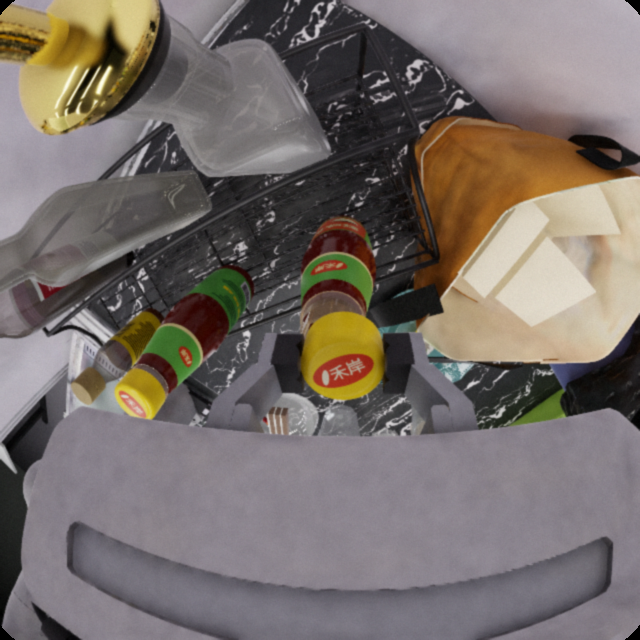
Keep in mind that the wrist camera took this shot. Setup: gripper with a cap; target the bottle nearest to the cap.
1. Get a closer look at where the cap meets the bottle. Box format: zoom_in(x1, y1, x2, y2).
zoom_in(280, 240, 440, 400)
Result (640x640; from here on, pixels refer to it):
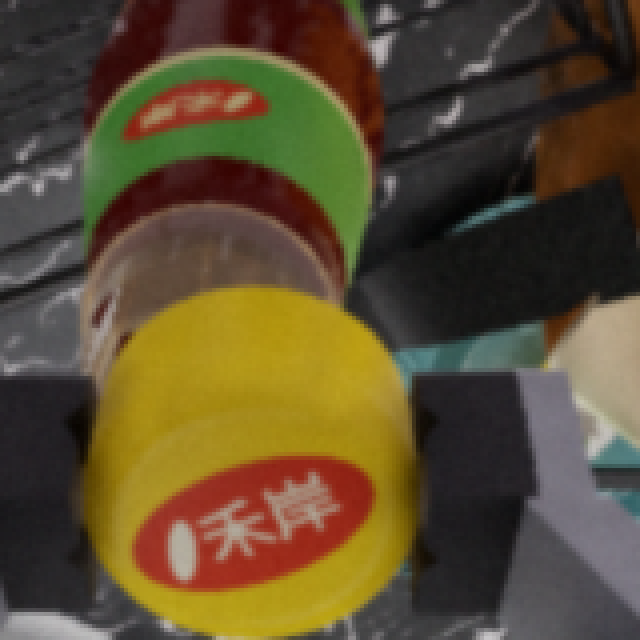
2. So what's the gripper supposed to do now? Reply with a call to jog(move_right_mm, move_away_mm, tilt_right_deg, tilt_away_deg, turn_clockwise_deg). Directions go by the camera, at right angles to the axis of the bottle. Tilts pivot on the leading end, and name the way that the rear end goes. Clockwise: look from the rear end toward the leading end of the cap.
jog(-5.7, 0.6, -1, -1, 0)
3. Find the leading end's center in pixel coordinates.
(254, 422)
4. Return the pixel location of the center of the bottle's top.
(199, 408)
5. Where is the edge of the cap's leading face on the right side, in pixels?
(406, 433)
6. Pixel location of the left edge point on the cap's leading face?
(100, 409)
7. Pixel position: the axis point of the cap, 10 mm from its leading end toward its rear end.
(252, 480)
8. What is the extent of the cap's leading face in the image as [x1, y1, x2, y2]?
[100, 284, 407, 543]
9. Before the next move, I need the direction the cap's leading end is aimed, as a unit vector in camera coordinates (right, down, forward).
[0.08, -0.47, 0.88]
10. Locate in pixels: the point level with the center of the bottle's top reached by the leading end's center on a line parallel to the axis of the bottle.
(255, 408)
